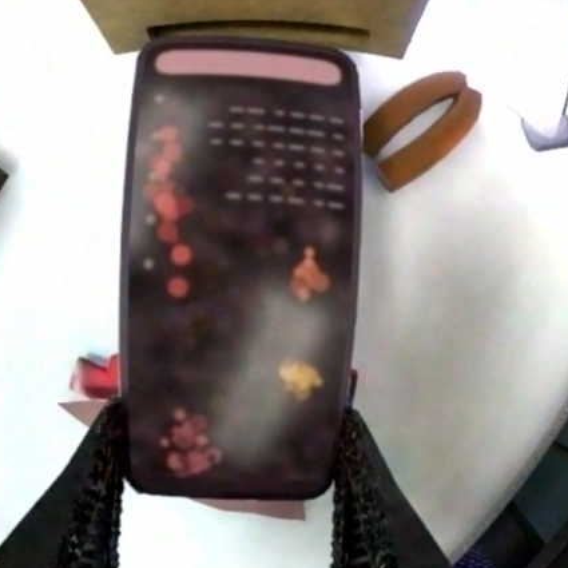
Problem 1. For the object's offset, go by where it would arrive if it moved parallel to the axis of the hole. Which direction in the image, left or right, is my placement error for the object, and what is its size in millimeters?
Left, 2.6 mm
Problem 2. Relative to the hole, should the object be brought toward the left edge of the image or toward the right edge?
It should be brought toward the right edge.
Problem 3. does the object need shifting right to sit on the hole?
yes
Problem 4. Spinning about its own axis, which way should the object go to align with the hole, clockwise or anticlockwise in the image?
It should go anticlockwise.
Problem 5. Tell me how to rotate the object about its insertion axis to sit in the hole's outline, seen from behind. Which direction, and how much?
Counterclockwise, 7 degrees
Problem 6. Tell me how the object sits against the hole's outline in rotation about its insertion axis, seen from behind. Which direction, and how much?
Clockwise, 7 degrees
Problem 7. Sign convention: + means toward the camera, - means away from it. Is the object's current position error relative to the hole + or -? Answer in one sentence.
The error is -.
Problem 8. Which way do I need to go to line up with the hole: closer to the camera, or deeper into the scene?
Closer to the camera.
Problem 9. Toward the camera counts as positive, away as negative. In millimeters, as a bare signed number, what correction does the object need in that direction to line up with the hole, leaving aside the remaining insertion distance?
2.6
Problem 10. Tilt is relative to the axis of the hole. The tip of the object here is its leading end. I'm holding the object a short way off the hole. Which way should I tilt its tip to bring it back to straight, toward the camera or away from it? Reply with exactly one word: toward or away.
away
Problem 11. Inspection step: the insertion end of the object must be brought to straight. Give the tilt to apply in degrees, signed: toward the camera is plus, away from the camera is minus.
-7°
